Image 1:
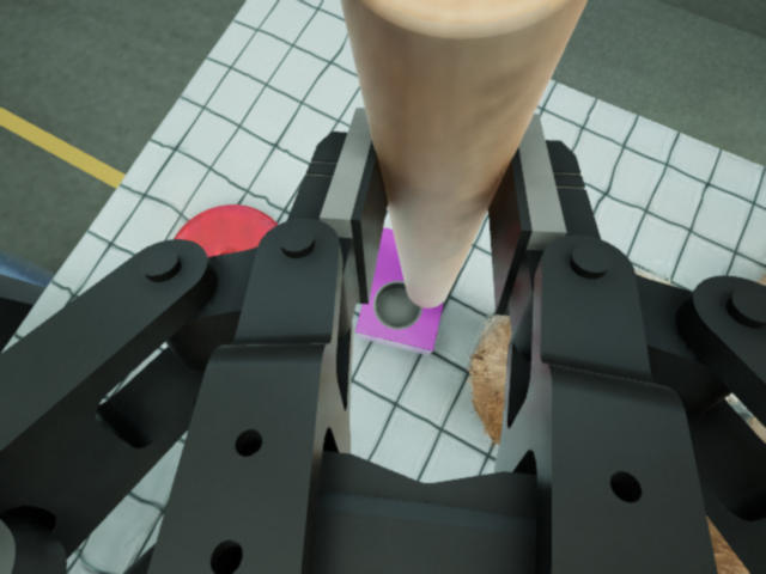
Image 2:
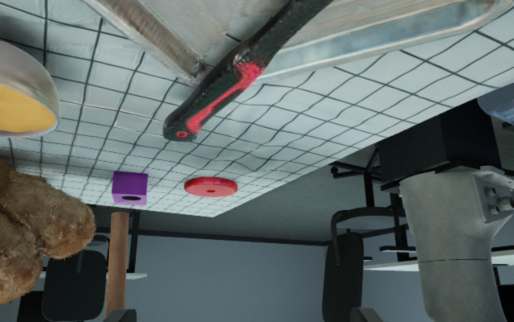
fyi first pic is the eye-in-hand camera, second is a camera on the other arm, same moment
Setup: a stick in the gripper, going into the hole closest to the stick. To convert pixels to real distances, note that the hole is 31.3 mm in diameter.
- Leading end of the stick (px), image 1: [427, 286]
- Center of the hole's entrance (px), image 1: [398, 304]
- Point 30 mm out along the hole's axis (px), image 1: [399, 295]
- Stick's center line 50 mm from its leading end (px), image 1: [429, 272]
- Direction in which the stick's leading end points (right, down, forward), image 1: [0.09, 0.15, 0.98]
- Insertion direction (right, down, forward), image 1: [0.00, 0.23, 0.97]
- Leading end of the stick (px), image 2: [120, 213]
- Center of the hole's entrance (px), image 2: [131, 198]
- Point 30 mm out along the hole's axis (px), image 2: [129, 215]
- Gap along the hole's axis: 25.3 mm
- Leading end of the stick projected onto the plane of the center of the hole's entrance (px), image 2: [121, 199]
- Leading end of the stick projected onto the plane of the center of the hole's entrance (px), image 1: [424, 295]
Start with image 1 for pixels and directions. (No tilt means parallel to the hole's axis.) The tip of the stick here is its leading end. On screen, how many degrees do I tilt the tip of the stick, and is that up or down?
4°, down
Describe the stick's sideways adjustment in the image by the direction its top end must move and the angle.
Right, 5°
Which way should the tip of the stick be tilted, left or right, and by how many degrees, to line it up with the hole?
Left, 5 degrees
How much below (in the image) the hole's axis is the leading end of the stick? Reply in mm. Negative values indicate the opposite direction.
-6.9
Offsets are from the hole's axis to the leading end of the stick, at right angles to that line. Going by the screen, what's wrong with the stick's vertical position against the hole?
It's high
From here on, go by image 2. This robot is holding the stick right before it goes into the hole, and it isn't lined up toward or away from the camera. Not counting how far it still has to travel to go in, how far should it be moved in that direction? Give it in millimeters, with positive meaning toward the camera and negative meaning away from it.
+12.1 mm
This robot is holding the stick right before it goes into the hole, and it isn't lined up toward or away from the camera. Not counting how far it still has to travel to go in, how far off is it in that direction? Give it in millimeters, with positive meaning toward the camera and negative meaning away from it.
-12.1 mm
